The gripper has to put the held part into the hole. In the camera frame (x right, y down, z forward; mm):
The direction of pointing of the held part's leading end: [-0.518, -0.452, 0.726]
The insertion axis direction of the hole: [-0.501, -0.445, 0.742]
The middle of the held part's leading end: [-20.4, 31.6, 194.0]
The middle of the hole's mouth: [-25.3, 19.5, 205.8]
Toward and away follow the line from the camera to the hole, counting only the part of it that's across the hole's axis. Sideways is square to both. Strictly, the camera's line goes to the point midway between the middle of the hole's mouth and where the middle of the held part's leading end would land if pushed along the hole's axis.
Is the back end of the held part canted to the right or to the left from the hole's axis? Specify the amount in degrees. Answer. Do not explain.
Right, 1°

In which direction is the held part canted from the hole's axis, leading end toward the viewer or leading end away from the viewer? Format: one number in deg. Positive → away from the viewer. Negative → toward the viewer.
-1

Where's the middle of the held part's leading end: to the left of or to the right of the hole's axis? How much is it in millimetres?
Left, 5.4 mm

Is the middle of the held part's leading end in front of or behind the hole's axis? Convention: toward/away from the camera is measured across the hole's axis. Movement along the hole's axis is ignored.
Behind
